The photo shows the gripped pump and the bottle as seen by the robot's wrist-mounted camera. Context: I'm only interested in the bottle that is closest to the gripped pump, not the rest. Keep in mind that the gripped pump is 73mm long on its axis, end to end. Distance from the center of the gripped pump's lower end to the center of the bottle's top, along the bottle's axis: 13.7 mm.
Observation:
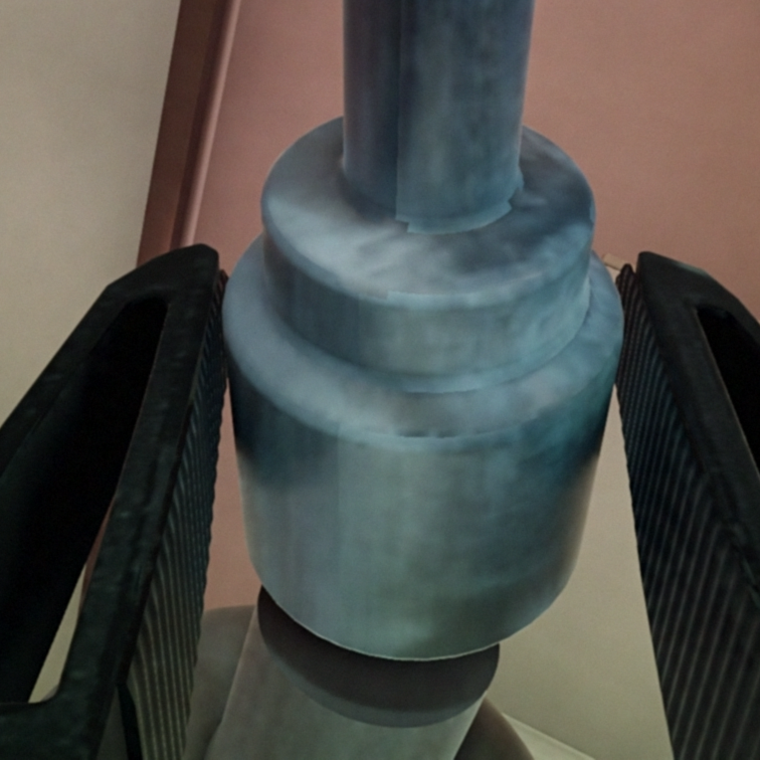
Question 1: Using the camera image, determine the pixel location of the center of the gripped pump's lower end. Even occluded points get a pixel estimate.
(413, 519)
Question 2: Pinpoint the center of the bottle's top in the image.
(381, 621)
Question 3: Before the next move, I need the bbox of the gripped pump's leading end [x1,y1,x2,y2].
[245, 400, 580, 664]
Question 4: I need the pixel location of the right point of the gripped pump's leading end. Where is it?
(578, 561)
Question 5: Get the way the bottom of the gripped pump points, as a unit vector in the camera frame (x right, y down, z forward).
[-0.04, 0.72, 0.70]
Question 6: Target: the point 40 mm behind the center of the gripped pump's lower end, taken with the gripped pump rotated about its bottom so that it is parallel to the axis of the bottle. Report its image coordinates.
(567, 119)
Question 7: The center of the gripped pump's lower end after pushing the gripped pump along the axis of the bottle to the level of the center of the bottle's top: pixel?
(375, 619)
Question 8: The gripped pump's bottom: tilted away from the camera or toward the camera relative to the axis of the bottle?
Away
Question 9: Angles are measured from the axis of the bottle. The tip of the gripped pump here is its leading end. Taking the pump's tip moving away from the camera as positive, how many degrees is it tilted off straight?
10°
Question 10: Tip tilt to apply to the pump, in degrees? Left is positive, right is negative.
+11°
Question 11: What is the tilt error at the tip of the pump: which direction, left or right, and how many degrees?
Right, 11°
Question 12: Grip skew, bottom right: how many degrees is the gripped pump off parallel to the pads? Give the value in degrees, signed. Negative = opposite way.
0
